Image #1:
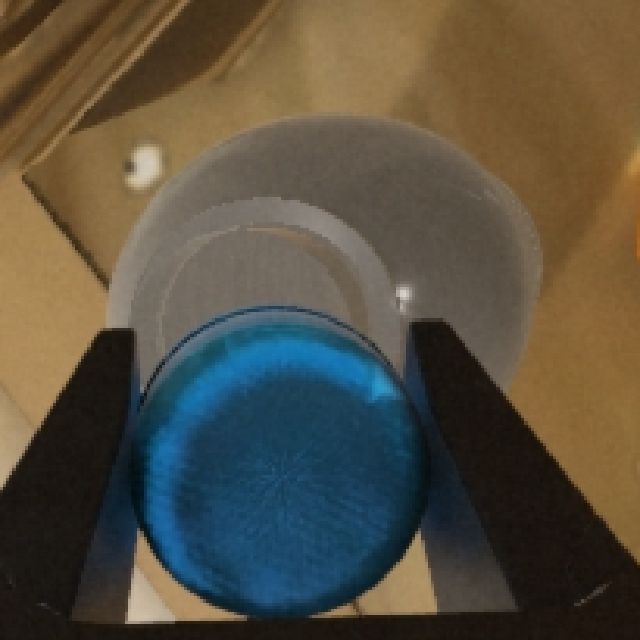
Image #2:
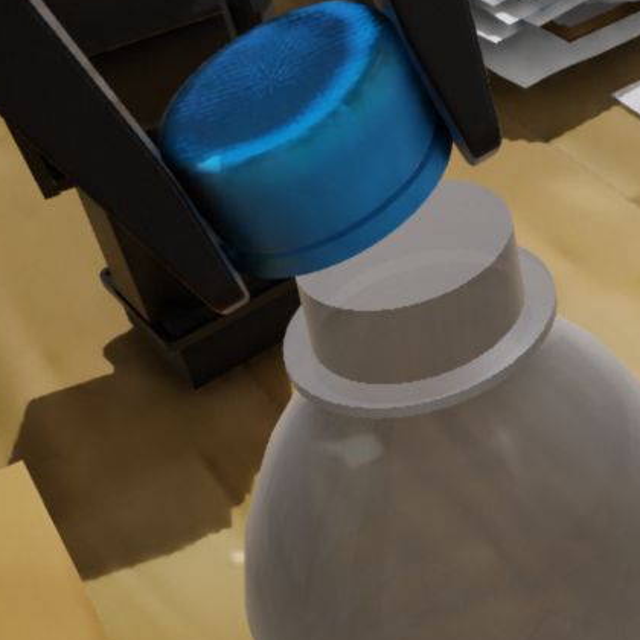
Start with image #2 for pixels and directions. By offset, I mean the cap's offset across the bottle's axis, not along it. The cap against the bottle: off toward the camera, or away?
away

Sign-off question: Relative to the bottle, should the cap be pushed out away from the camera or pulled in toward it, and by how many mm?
In toward the camera, 10.3 mm

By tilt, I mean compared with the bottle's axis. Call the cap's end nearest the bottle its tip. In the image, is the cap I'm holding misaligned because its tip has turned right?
Yes

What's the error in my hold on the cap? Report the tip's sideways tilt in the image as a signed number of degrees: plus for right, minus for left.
12°

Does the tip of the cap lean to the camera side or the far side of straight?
It leans to the far side, by 3°.

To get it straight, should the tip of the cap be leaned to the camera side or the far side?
Lean it 3° to the camera side.

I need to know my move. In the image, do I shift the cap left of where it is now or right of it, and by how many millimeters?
Right of it, 6.1 mm

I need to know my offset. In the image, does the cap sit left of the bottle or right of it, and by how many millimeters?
Left of it, 6.1 mm
